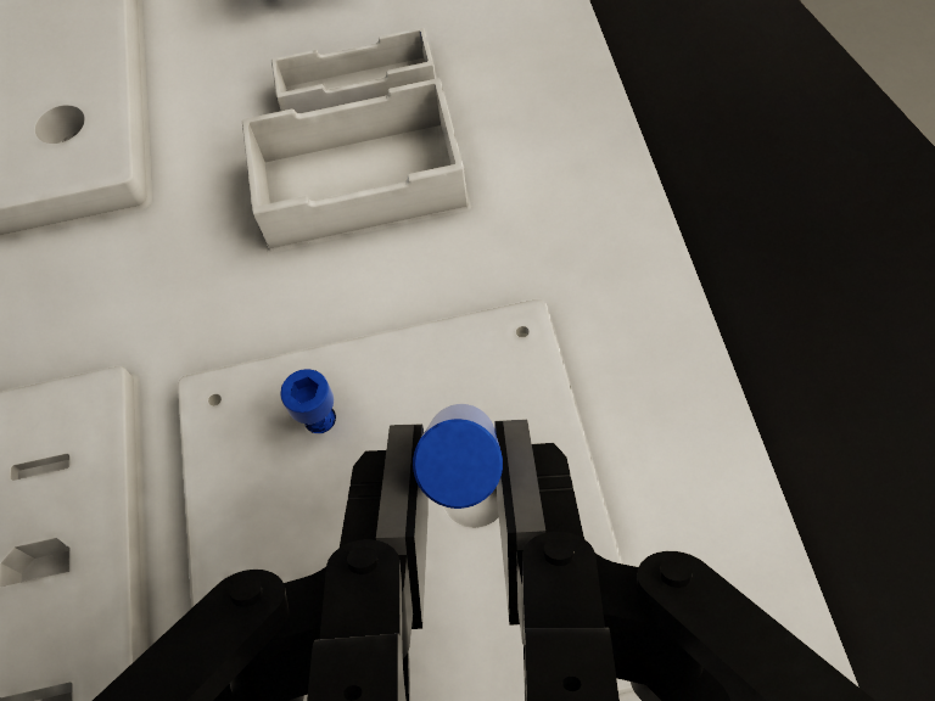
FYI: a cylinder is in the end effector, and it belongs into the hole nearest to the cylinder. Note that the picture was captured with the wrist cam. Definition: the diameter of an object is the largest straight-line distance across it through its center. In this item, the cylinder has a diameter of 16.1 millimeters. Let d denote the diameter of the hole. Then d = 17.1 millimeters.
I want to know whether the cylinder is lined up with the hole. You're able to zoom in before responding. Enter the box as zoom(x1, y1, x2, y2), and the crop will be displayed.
zoom(230, 180, 670, 620)
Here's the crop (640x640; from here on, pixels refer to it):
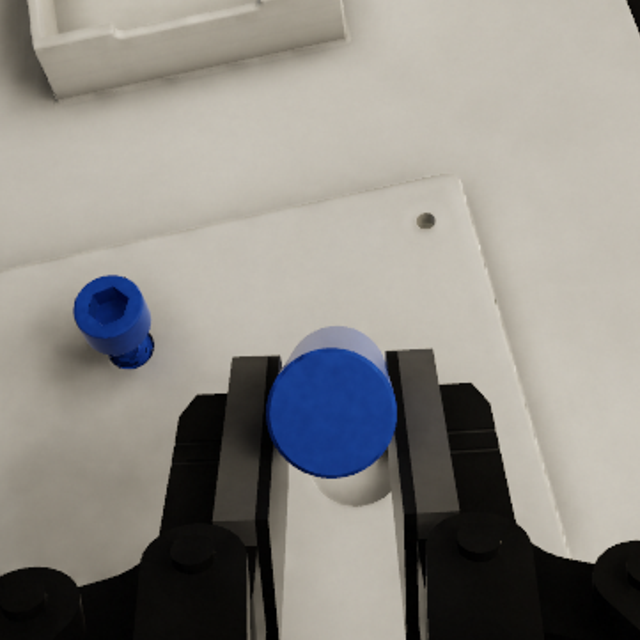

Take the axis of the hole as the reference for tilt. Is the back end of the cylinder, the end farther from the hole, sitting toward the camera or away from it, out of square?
Toward the camera

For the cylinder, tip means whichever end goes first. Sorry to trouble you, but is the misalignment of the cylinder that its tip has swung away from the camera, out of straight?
Yes

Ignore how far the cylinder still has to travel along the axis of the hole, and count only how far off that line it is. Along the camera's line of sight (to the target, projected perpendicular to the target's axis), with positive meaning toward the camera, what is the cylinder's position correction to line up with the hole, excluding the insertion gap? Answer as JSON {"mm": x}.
{"mm": 2}

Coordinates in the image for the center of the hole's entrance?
(356, 459)

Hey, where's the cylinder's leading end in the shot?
(336, 376)

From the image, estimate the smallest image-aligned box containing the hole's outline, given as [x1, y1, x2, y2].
[309, 415, 403, 505]

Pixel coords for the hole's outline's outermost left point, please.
(309, 469)

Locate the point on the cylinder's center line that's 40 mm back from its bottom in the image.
(332, 405)

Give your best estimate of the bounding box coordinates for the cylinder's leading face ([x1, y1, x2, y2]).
[286, 325, 387, 426]

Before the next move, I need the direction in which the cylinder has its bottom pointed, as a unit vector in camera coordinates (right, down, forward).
[0.01, 0.00, 1.00]

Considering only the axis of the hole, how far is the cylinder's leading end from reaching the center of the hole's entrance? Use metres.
0.036 m

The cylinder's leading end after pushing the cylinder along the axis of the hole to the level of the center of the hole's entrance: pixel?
(352, 452)

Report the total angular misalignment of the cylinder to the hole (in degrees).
28 deg
